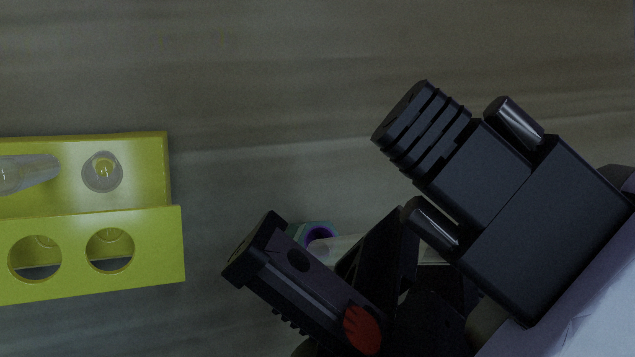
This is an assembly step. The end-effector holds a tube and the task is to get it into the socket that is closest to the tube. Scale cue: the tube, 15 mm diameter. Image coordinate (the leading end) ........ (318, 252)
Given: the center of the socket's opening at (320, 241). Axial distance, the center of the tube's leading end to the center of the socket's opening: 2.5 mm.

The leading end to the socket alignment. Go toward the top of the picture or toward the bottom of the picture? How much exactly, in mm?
up, 6.3 mm
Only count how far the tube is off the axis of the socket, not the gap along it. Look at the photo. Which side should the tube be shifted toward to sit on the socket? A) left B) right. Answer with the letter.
B
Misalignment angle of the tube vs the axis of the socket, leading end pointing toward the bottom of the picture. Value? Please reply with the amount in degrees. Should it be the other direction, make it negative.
+1
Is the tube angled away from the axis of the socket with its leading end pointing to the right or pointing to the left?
left
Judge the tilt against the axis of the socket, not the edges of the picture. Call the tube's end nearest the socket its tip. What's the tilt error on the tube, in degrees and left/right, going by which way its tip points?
10° left
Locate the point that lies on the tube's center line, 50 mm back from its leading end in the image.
(348, 250)
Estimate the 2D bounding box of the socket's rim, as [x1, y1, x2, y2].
[306, 227, 333, 255]
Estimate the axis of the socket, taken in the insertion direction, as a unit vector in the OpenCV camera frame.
[-0.12, 0.14, 0.98]
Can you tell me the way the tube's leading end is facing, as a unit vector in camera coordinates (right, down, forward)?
[-0.28, 0.15, 0.95]
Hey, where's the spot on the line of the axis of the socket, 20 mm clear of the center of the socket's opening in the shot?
(324, 240)
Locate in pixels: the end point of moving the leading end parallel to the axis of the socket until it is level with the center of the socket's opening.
(318, 252)
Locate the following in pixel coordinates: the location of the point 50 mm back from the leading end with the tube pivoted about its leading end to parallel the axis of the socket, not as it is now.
(330, 251)
